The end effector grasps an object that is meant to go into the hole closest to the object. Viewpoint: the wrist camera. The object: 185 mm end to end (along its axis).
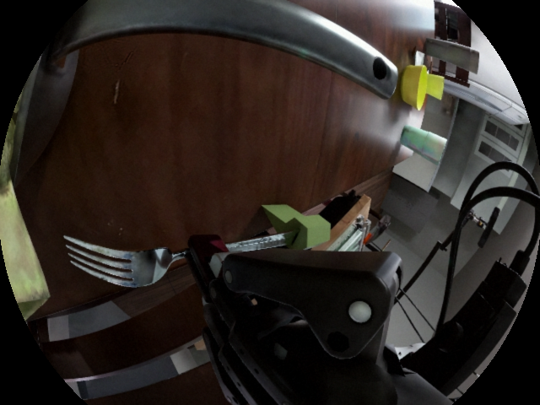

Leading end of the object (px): x=294, y=236
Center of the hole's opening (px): x=294, y=235
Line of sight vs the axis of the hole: 41°
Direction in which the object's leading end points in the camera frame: [0.67, 0.02, 0.74]
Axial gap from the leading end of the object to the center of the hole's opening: 1.2 mm
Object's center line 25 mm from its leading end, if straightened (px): x=276, y=239
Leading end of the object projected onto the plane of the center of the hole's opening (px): x=295, y=235

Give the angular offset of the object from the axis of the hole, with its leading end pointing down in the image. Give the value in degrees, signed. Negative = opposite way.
0

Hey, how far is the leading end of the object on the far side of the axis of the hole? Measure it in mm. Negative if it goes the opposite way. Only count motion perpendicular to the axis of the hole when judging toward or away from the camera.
-1.5

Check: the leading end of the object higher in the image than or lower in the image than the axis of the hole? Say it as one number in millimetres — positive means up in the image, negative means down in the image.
-0.3

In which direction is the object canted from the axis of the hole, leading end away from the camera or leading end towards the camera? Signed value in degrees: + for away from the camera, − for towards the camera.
5

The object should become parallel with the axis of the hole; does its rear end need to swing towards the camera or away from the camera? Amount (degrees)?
5° away

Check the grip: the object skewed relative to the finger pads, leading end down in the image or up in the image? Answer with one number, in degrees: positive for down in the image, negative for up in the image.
0
